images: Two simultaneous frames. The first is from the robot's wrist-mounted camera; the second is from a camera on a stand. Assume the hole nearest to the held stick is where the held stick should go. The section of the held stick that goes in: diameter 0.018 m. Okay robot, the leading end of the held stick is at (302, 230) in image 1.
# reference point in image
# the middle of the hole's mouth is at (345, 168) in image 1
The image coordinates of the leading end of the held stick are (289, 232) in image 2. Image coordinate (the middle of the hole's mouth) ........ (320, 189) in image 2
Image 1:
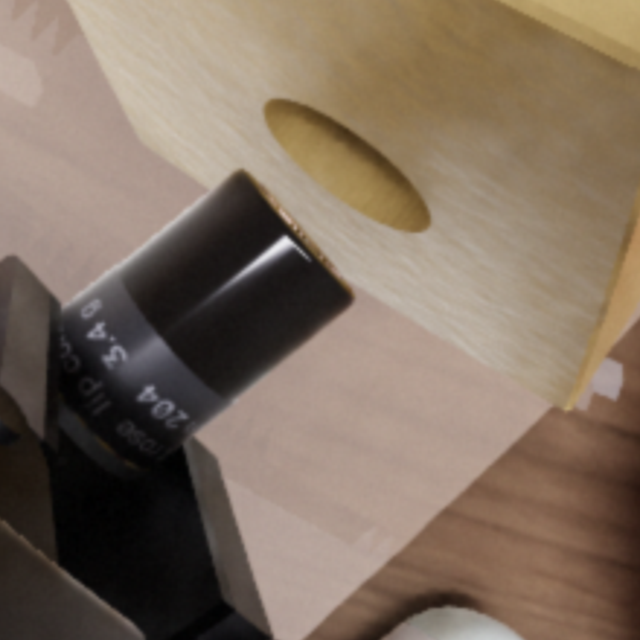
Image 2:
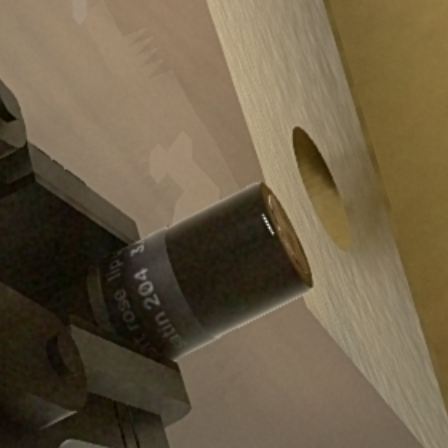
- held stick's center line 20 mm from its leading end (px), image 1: (149, 354)
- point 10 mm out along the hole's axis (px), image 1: (282, 246)
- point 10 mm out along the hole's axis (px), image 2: (259, 214)
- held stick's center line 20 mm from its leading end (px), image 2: (172, 291)
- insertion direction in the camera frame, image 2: [0.91, -0.34, 0.25]
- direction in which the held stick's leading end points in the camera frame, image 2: [0.89, -0.46, -0.06]
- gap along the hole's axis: 6 mm
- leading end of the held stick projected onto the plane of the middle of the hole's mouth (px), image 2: (327, 216)
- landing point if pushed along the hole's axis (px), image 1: (339, 183)
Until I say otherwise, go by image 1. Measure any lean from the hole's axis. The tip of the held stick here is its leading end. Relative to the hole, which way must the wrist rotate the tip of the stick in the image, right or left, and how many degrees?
Left, 11 degrees
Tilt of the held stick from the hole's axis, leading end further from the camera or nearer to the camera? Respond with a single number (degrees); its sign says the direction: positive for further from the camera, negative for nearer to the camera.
-16
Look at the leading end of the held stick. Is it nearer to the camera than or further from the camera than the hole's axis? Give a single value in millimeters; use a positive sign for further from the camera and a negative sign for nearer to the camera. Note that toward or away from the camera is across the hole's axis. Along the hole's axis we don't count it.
5
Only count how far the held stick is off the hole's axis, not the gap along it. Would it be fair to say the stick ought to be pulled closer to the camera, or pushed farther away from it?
pulled
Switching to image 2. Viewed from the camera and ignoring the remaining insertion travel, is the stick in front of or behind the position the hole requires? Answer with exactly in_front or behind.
behind
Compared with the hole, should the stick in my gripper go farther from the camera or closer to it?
It should go closer to the camera.
